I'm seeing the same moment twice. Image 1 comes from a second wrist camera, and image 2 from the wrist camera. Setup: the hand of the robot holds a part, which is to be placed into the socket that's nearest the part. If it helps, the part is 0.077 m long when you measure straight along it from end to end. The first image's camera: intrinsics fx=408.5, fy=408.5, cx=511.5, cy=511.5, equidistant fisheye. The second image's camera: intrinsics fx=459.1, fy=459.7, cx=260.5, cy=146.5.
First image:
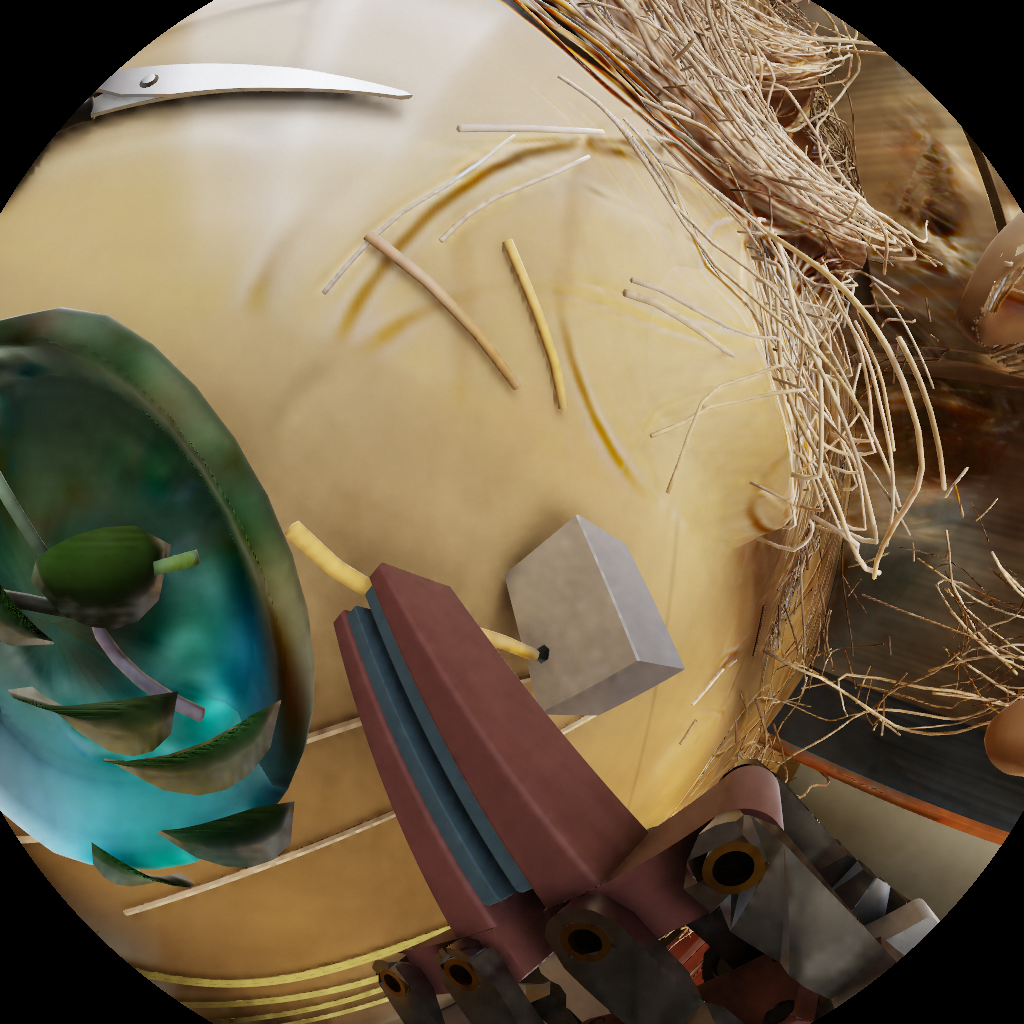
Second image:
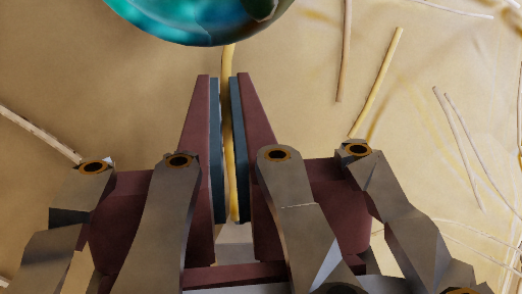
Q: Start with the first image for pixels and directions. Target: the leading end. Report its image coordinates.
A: (534, 655)

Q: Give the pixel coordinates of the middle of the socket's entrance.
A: (542, 653)

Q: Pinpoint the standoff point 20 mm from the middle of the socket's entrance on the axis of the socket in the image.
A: (490, 642)

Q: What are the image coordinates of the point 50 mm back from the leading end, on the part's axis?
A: (395, 594)

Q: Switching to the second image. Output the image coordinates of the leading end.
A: (234, 219)

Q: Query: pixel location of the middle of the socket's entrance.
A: (240, 221)

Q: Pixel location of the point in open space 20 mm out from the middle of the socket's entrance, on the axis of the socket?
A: (231, 175)

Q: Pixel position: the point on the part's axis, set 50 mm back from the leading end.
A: (229, 97)

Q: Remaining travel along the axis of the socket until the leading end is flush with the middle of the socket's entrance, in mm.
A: 0 mm

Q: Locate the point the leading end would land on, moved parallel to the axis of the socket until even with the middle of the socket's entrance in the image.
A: (235, 220)

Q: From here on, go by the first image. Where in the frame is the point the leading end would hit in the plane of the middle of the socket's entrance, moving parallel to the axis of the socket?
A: (535, 655)

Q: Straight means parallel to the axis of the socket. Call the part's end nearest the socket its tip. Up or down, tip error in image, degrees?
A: Down 6°

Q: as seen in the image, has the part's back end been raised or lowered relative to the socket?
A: it's been raised.

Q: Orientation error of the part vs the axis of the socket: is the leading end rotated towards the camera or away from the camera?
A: Away

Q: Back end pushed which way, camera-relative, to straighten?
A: Away from the camera.

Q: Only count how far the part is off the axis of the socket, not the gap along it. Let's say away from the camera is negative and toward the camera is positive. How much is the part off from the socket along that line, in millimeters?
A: -3 mm

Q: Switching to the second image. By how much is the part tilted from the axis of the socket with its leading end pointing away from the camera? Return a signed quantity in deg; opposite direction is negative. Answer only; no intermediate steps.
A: 0
